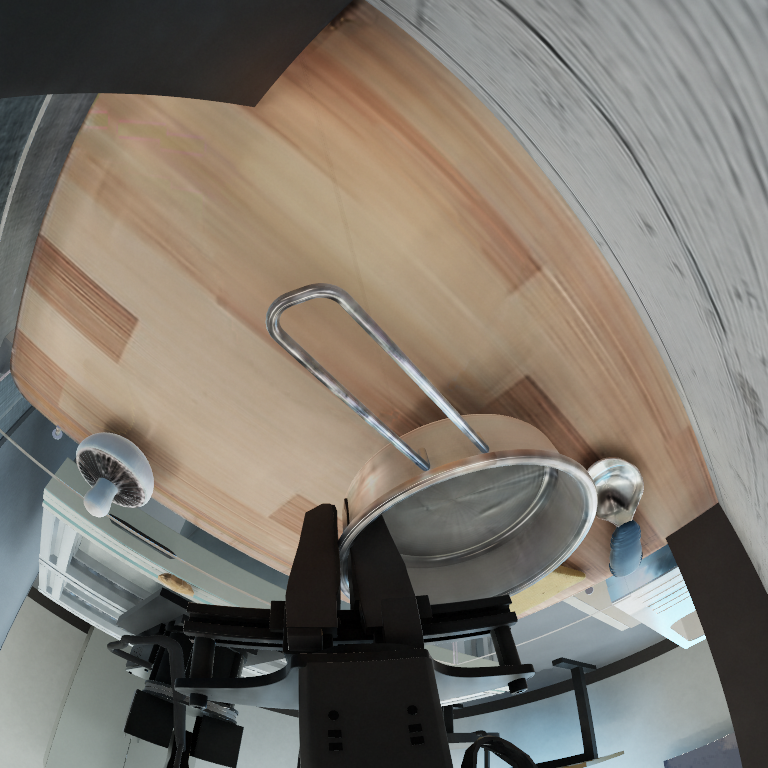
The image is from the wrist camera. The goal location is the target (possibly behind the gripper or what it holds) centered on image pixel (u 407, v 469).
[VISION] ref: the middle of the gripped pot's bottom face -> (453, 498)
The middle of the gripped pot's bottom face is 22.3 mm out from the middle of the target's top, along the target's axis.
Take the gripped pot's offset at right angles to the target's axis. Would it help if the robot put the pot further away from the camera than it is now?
Yes

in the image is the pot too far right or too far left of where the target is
too far right

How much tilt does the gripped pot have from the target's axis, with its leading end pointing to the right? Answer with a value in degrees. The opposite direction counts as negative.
-10.3

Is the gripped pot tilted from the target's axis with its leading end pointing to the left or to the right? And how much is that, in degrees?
10.3° left

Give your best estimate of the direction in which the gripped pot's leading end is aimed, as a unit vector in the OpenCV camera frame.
[-0.14, -0.53, 0.84]

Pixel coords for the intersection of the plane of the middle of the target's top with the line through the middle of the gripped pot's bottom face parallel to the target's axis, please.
(448, 459)
